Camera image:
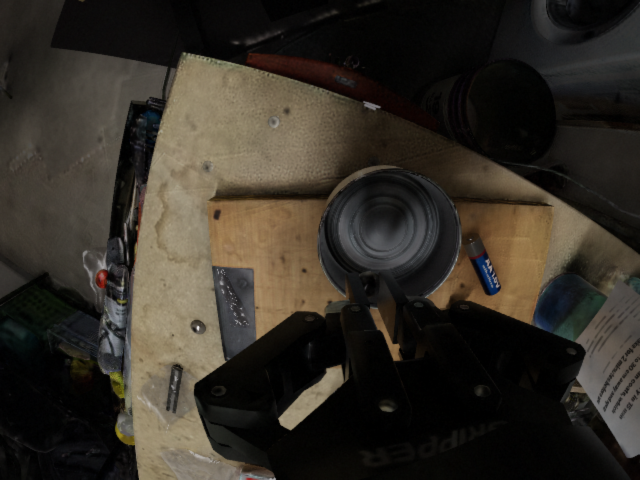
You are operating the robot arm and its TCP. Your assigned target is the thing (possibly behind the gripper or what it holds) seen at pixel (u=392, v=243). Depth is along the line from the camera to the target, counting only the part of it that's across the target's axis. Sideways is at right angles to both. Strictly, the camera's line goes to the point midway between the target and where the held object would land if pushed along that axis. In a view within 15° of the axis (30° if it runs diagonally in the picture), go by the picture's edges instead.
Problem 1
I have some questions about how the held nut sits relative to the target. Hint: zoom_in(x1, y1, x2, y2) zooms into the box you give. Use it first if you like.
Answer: zoom_in(200, 130, 490, 420)
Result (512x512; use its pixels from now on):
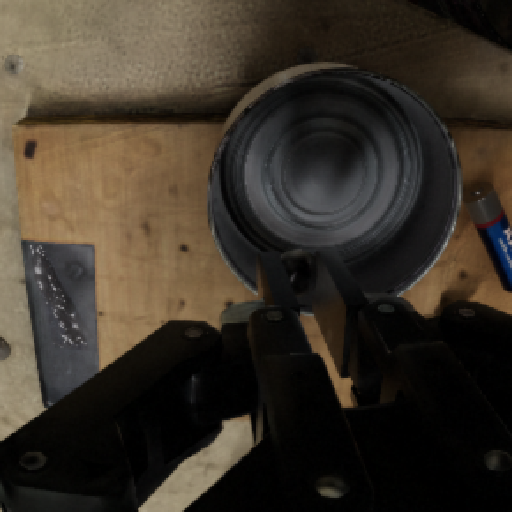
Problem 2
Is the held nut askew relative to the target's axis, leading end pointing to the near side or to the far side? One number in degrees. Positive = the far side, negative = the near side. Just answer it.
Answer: 2
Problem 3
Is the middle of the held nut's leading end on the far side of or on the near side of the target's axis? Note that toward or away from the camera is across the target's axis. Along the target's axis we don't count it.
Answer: Far side
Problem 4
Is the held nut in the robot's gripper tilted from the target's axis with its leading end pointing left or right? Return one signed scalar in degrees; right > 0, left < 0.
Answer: -4
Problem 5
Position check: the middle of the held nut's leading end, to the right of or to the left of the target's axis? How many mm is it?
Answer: Left, 21 mm
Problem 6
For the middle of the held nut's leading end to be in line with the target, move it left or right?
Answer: Right
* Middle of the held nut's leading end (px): (296, 272)
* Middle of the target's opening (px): (339, 200)
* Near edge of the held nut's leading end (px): (287, 250)
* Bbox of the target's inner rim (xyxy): [210, 71, 458, 312]
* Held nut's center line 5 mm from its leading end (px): (299, 278)
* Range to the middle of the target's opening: 18.8 cm
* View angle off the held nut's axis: 25°
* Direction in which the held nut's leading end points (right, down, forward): [-0.03, -0.25, 0.97]
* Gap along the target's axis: 18 mm
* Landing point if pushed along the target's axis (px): (289, 247)
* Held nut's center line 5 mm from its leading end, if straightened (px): (298, 279)
